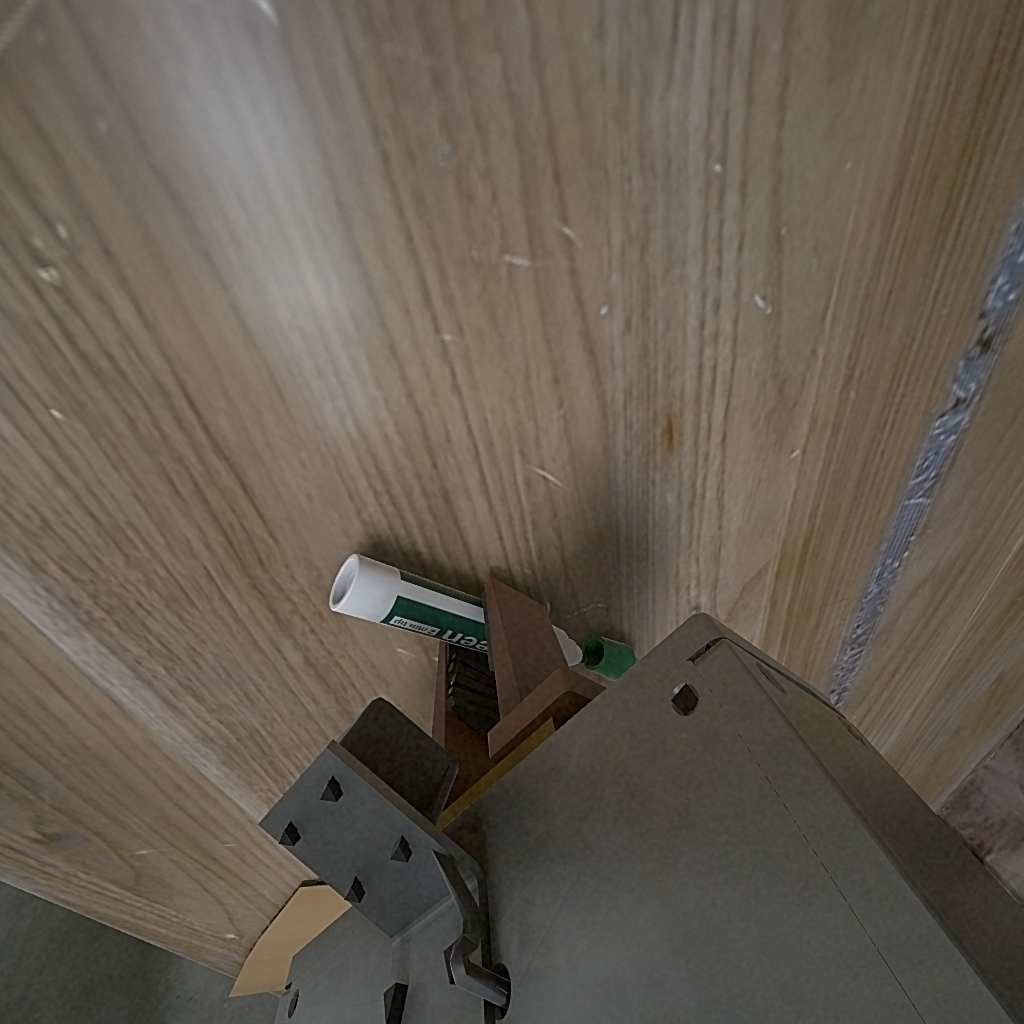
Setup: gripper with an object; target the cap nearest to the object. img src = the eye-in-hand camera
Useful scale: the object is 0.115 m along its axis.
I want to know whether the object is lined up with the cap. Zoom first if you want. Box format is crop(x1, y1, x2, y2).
crop(520, 620, 620, 720)
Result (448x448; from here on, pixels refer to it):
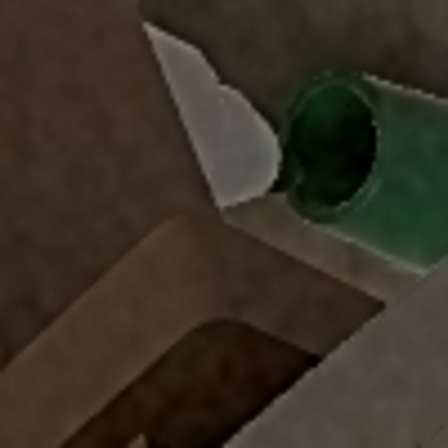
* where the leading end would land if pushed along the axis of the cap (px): (329, 185)

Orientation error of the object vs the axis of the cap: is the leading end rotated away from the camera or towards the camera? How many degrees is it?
away, 6 degrees

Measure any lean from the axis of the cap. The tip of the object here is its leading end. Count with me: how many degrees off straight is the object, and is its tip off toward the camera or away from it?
6 degrees, away from the camera.

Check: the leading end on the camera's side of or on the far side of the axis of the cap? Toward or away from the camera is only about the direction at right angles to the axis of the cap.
camera's side
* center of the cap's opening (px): (329, 146)
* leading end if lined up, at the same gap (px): (298, 134)
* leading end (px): (298, 174)

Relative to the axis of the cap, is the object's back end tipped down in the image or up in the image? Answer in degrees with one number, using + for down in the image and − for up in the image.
1

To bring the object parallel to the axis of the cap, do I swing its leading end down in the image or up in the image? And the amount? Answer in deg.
down, 1 degree
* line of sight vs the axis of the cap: 45 degrees
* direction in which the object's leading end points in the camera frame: [0.74, 0.40, 0.55]
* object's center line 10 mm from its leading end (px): (233, 154)
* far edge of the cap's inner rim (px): (288, 132)
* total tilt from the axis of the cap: 6 degrees
